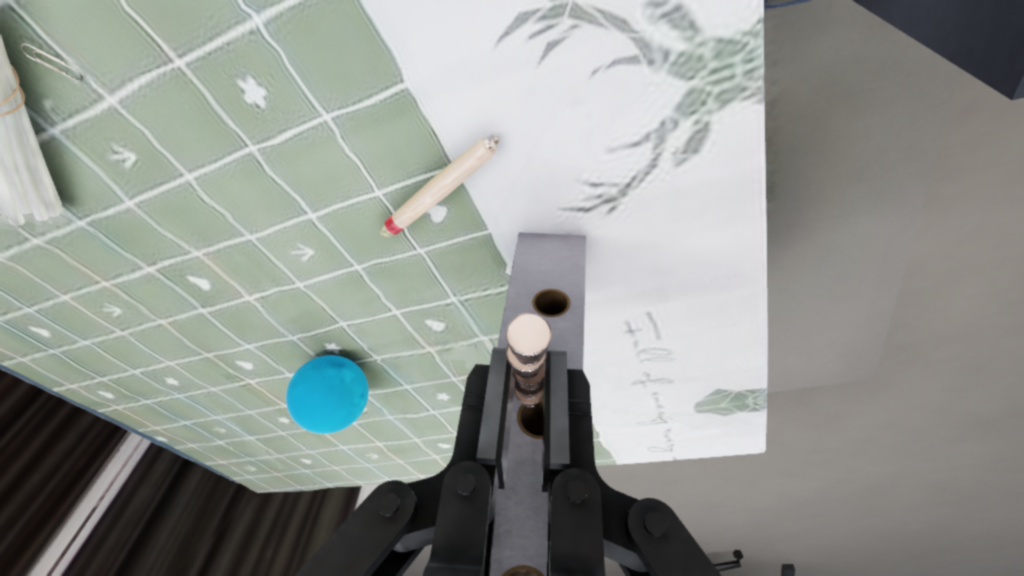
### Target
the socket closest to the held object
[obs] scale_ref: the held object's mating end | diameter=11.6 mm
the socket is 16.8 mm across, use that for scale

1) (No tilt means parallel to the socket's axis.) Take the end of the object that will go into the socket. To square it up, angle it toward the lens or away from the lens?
Toward the lens
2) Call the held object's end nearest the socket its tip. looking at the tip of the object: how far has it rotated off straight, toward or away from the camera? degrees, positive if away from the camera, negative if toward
+18°
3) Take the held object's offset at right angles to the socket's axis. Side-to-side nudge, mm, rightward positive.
4 mm
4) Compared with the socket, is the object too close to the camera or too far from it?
Too far
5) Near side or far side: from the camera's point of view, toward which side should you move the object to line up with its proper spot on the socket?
Near side
